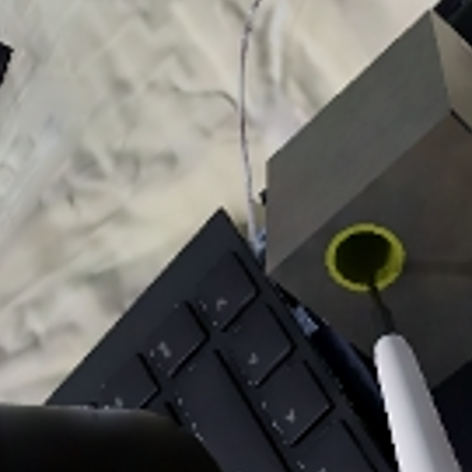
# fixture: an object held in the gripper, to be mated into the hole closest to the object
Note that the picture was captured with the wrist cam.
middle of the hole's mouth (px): [365, 258]
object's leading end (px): [367, 271]
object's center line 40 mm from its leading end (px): [418, 434]
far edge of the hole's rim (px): [367, 285]
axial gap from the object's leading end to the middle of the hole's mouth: 1.6 mm
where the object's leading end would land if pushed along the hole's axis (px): [367, 266]
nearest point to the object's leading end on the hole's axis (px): [365, 263]
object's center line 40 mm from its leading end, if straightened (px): [380, 412]
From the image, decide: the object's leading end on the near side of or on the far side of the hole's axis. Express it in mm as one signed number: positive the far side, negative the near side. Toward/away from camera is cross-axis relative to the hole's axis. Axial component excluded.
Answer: 1.7
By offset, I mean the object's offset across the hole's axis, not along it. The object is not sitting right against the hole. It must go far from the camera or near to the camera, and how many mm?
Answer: Near to the camera, by 1.7 mm.
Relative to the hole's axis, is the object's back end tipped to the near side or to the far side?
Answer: far side
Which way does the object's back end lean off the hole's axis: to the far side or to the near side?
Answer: far side
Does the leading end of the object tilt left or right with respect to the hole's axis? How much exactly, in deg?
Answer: left, 8.3°
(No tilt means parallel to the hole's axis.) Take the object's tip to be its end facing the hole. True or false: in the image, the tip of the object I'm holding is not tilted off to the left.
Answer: False
